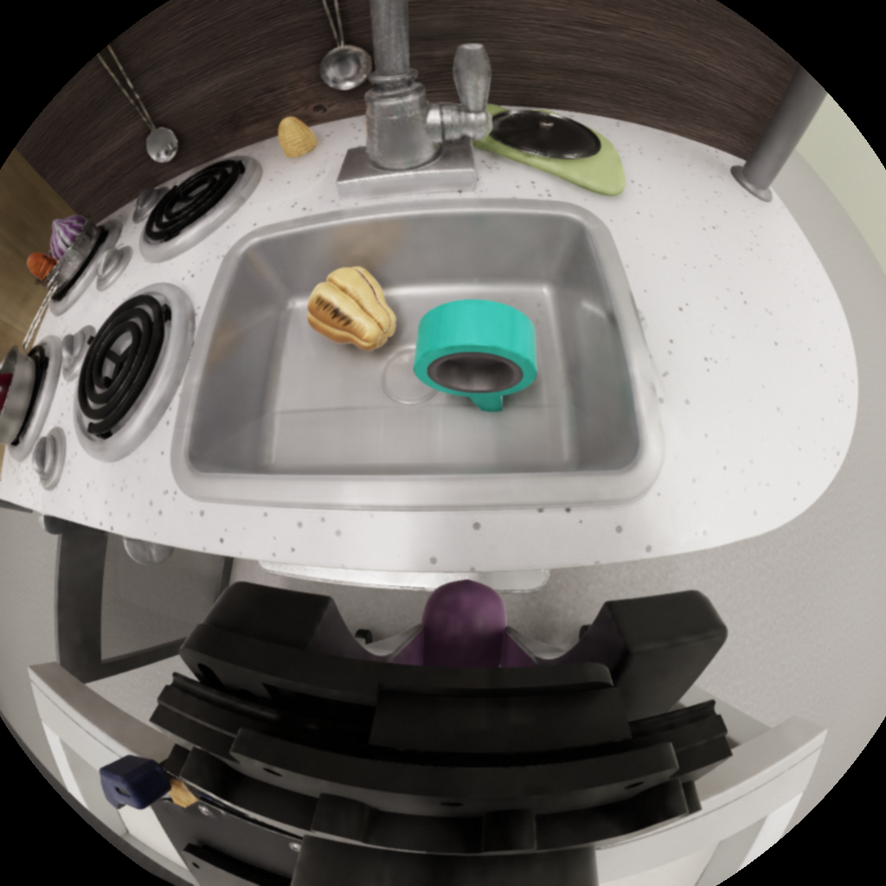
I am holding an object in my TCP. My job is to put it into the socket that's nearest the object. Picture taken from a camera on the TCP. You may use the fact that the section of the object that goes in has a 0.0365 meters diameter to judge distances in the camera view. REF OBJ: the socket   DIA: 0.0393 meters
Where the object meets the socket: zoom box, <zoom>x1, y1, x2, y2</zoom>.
<zoom>280, 250, 760, 730</zoom>
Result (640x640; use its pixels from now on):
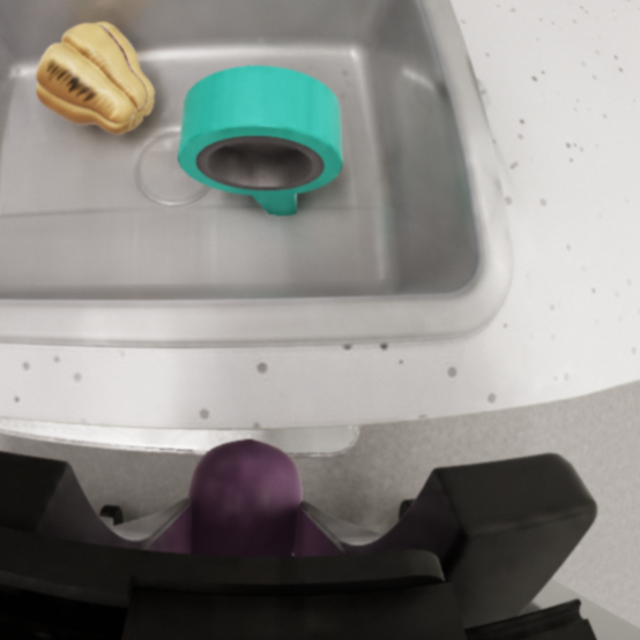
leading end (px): [250, 438]
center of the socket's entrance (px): [259, 166]
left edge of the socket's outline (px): [207, 164]
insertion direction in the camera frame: [0.07, -0.97, 0.24]
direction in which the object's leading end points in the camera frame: [0.08, -0.96, 0.27]
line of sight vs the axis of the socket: 65°
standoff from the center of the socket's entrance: 96.4 mm
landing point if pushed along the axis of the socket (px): [264, 164]
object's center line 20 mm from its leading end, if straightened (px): [245, 496]

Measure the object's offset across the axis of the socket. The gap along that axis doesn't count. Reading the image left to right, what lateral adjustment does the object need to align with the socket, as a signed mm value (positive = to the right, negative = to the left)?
-1.8 mm

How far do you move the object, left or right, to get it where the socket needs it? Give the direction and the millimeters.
1.8 mm left

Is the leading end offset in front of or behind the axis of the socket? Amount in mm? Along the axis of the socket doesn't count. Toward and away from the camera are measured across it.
in front, 2.1 mm

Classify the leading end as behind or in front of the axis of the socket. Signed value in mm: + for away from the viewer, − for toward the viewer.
-2.1

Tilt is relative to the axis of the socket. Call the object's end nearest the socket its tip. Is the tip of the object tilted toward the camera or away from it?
away

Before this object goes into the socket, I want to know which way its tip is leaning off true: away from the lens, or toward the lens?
Away from the lens
